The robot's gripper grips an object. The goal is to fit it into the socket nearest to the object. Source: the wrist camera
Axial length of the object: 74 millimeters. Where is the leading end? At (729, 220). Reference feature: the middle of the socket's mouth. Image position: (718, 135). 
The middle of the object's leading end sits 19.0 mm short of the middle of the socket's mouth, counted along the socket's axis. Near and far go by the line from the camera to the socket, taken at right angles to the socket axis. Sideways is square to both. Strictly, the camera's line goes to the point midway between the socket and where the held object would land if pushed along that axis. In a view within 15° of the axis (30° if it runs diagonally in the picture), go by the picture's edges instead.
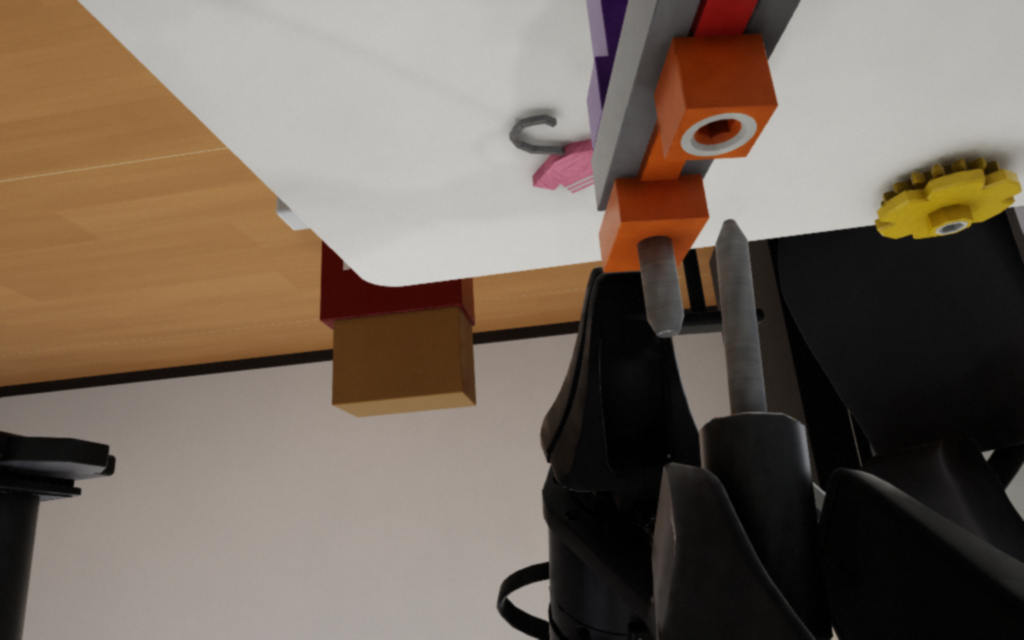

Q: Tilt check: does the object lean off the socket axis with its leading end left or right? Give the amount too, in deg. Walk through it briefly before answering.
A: Leading end at (729, 220)
50 mm back along its center line: (755, 481)
If it were straight, that would be at (780, 483)
The difference has a component of 23.2 px left
At about 6.26 px/mm, that's 23.2 / 6.26 = 3.7 mm
Its tail end leans asin(3.7 / 50) = 4° that way, so its leading end points right
So: 4° right

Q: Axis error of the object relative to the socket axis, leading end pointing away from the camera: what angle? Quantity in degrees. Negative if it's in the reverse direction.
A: 5

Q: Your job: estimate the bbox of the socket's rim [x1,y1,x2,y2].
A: [692, 120, 744, 149]

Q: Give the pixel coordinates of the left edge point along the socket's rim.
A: (692, 142)

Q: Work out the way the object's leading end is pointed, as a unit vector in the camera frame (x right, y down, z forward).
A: [0.03, -0.93, 0.38]

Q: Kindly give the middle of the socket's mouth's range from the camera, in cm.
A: 14.7 cm

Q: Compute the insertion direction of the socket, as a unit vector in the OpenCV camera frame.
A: [-0.07, -0.94, 0.32]

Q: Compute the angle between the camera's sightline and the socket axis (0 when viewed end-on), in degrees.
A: 59

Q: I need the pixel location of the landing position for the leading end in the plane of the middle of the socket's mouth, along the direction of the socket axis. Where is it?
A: (712, 137)
